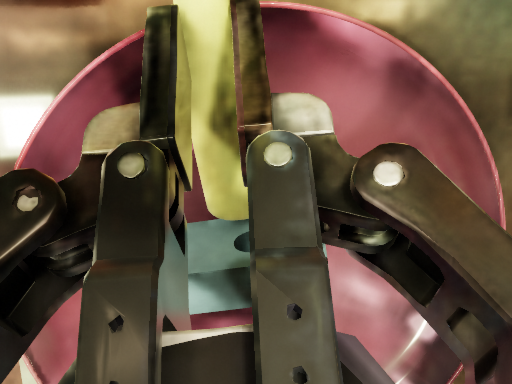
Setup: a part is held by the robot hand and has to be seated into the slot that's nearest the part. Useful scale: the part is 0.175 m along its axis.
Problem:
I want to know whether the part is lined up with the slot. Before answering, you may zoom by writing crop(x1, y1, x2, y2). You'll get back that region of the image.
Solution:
crop(80, 30, 380, 330)
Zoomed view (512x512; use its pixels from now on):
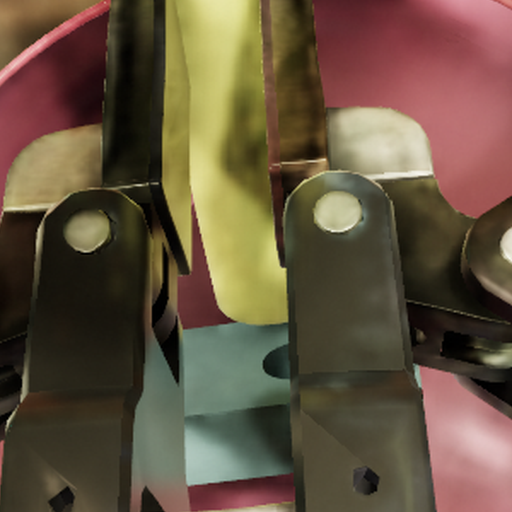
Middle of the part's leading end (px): (272, 318)
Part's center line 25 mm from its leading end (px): (258, 234)
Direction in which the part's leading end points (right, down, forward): [0.08, 0.63, 0.77]
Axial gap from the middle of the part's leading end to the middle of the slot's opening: 3.0 mm
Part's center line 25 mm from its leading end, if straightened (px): (248, 230)
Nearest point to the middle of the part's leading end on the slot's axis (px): (314, 347)
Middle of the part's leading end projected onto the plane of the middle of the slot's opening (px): (275, 328)
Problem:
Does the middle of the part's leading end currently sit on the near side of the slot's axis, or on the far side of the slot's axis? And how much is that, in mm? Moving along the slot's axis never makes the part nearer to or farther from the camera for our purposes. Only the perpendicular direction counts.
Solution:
Far side, 9.8 mm
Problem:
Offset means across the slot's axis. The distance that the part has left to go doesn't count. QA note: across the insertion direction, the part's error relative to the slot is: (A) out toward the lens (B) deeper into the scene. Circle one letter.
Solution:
B
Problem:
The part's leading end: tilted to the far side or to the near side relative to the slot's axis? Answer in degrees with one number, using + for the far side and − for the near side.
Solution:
4
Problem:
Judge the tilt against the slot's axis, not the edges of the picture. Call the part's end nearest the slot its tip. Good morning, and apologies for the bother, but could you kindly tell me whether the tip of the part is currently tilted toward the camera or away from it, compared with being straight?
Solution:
Away
